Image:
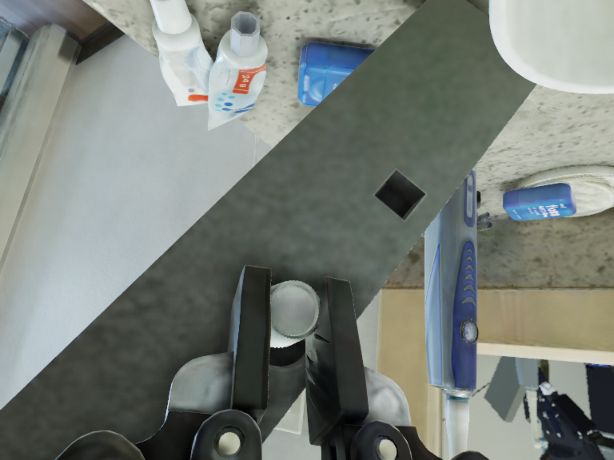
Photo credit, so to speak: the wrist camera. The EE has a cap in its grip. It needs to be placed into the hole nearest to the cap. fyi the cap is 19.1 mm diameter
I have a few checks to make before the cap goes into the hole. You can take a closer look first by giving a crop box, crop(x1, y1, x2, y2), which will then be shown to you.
crop(220, 250, 380, 410)
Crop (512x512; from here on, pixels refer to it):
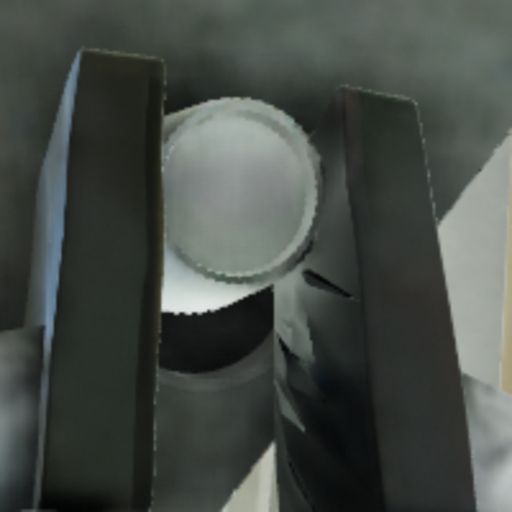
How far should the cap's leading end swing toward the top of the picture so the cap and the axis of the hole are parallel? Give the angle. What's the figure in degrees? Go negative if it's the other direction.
0
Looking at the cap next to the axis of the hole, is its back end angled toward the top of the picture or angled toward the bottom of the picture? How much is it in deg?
0 degrees
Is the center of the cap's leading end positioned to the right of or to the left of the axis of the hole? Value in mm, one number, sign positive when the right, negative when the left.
-2
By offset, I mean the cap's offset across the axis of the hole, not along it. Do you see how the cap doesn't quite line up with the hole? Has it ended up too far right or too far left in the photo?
It's ended up too far left.
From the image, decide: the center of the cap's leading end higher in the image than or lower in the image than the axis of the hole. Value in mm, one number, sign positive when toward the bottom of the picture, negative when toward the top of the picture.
-5
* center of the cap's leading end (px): (189, 211)
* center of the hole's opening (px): (207, 271)
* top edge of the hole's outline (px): (209, 166)
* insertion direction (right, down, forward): [-0.15, 0.29, 0.95]
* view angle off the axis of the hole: 6 degrees
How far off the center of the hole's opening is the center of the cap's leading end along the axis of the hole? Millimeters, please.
Hard to tell when looking along the axis: probably 0 to 3 mm. A side view would help.
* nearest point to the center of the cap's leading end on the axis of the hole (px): (208, 270)
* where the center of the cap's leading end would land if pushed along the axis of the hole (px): (188, 212)
